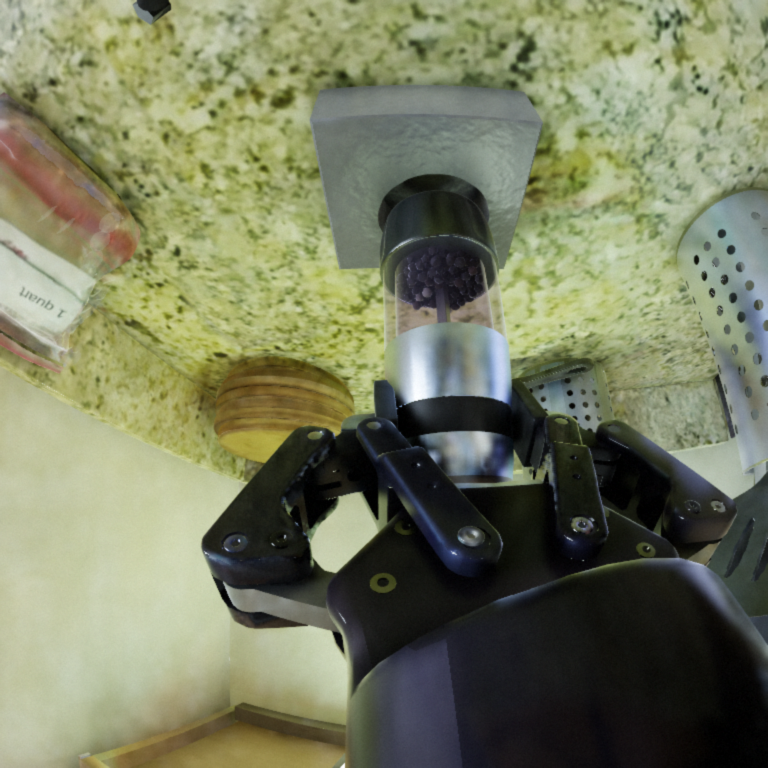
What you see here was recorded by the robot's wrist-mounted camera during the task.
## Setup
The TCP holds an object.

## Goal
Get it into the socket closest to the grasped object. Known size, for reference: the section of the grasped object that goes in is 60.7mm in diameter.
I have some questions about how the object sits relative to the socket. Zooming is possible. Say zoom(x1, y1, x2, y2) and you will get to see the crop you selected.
zoom(210, 70, 670, 530)
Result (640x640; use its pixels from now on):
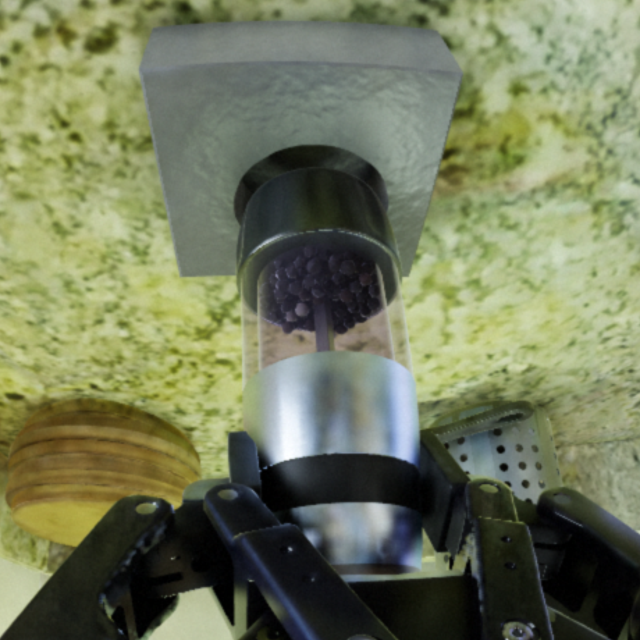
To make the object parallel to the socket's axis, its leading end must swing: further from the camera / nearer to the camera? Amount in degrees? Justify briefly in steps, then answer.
If it were straight, the object would be seen about 43° from end-on
It's seen about 45° from end-on
Its tail end leans 45 - 43 = 2° further from the camera, so its leading end points nearer to the camera
Answer: 2 degrees further
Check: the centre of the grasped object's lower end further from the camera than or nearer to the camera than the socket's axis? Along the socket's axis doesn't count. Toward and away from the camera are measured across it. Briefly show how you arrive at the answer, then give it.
Leading end at [313, 216], socket at [311, 206]
Gap along the axis ≈ 3.1 mm
Pushed straight in, it lands at [312, 211]
Its miss has a component of 4.8 px further from the camera
Scale that way ≈ 1.83 px/mm
Offset = 4.8 / 1.83 = 2.6 mm
Answer: further
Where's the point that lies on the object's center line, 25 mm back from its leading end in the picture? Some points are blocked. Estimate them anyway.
[318, 263]
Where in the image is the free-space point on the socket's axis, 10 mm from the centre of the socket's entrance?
[313, 223]
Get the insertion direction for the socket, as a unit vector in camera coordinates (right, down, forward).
[0.01, -0.91, 0.42]
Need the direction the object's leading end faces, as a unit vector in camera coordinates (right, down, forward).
[0.00, -0.92, 0.39]
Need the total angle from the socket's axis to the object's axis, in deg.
2
